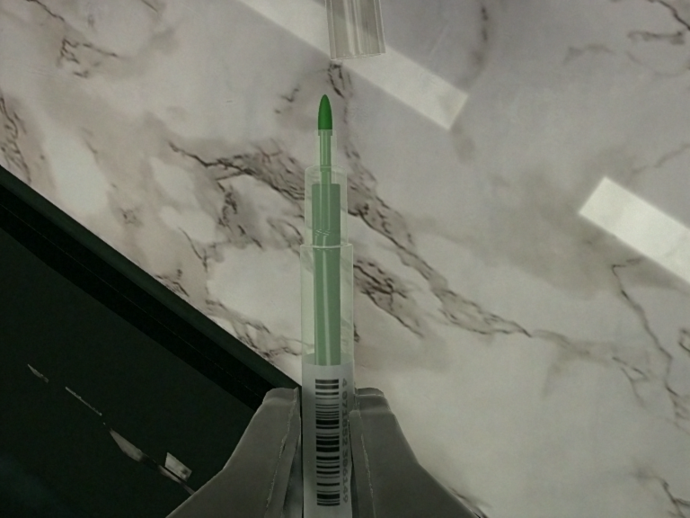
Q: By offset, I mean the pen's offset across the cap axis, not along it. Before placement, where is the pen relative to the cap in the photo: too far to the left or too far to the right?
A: It's too far to the left.
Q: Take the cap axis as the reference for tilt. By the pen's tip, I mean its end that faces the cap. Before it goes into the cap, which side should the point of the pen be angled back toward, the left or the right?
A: It should be angled back toward the left.
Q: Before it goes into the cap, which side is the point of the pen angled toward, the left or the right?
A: It's angled toward the right.
